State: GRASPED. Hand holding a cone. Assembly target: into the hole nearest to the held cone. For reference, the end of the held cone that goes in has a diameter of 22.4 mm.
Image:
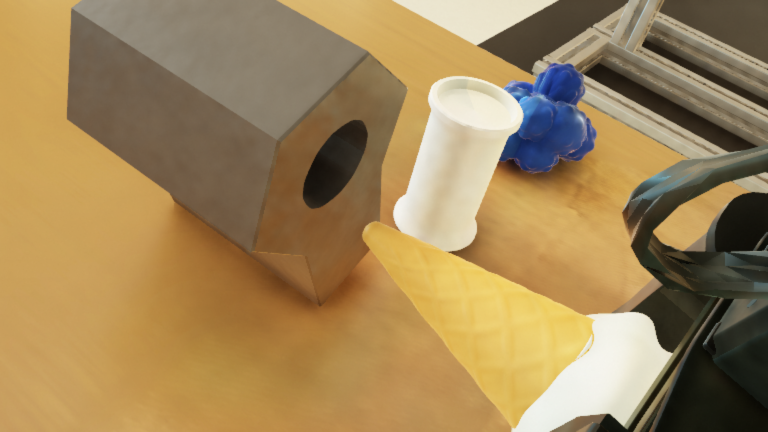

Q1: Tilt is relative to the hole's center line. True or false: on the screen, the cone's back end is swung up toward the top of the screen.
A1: False
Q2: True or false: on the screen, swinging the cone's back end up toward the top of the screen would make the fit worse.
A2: False
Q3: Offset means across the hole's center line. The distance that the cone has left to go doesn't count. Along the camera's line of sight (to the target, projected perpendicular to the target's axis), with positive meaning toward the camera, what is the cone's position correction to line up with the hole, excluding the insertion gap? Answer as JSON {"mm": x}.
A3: {"mm": 8}
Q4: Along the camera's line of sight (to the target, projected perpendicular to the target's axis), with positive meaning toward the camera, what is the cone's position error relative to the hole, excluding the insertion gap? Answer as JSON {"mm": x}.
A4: {"mm": -8}
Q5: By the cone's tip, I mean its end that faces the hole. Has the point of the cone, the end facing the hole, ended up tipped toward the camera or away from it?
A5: Toward the camera
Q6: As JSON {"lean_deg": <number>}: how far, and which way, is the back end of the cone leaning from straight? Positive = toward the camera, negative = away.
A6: {"lean_deg": -6.9}
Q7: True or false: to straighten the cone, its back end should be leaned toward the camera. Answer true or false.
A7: true
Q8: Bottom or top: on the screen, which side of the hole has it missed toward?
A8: bottom
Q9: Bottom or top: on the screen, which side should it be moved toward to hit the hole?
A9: top
